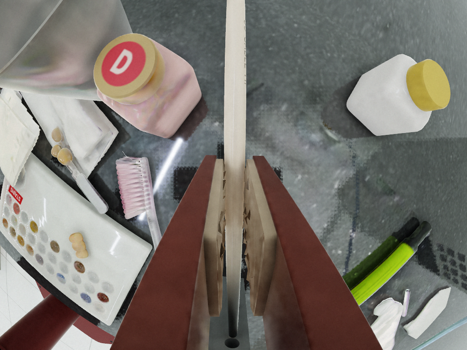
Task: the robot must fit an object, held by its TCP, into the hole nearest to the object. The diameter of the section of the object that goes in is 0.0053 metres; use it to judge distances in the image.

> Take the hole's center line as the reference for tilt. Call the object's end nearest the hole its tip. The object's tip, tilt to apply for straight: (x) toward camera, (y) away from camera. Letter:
x
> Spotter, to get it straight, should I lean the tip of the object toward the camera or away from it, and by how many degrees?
Toward the camera, 9°
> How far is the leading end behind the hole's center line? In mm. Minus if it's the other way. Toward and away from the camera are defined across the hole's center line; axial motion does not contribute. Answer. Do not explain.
4.7
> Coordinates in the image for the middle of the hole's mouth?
(232, 343)
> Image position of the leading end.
(232, 336)
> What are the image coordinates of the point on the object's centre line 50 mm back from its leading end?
(233, 252)
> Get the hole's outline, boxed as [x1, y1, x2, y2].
[224, 338, 239, 348]
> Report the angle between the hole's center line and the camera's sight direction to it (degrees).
43°
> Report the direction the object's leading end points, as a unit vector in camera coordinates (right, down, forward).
[-0.01, 0.97, 0.23]
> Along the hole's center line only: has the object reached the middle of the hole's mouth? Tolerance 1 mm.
Yes
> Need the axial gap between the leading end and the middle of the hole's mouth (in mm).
0.3 mm
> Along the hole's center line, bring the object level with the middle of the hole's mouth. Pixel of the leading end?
(232, 336)
